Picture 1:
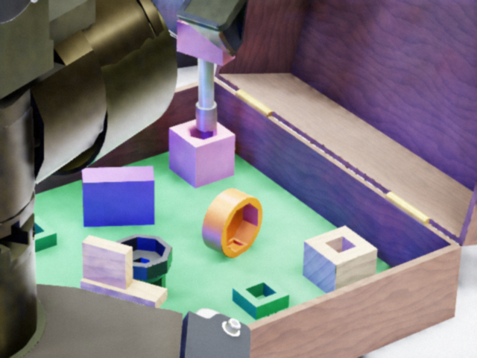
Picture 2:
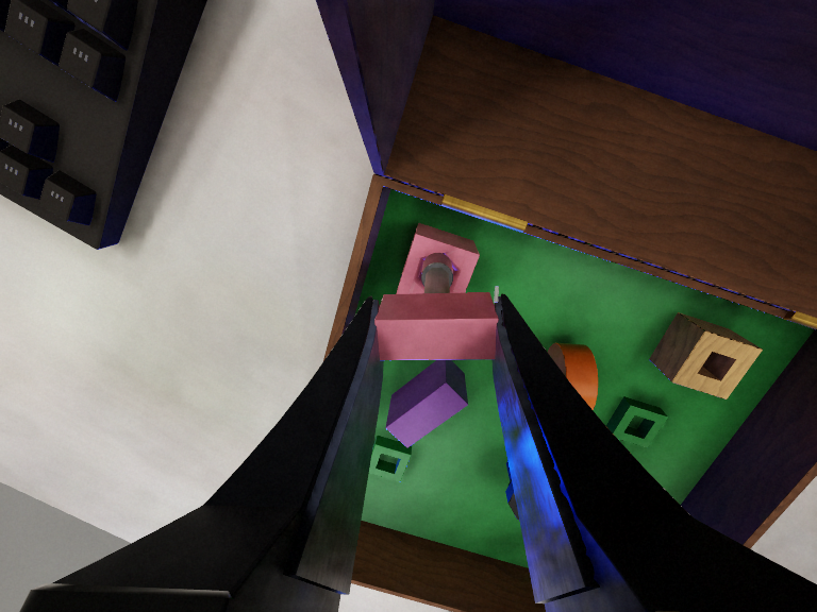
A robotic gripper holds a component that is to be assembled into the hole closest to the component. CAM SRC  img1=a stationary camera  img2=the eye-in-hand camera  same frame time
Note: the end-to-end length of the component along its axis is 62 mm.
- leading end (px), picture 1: (206, 126)
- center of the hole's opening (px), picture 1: (202, 131)
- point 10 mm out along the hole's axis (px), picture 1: (202, 114)
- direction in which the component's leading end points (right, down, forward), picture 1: [0.00, 0.85, 0.52]
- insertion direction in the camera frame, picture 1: [-0.02, 0.86, 0.51]
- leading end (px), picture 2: (437, 266)
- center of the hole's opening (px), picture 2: (436, 275)
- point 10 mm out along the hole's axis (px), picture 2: (436, 283)
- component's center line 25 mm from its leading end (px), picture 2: (437, 288)
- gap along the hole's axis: 1.0 mm
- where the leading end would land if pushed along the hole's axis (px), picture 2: (437, 265)
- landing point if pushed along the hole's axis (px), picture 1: (206, 128)
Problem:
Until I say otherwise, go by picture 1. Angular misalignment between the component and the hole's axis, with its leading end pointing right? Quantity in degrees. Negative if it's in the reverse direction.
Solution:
1.2
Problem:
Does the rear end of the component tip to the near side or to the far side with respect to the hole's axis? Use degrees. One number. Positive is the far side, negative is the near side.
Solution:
-1.0
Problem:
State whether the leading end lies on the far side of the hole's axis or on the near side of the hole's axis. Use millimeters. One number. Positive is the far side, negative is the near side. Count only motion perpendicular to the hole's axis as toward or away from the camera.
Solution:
3.0
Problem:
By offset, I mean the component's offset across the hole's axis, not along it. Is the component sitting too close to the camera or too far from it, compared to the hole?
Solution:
Too far
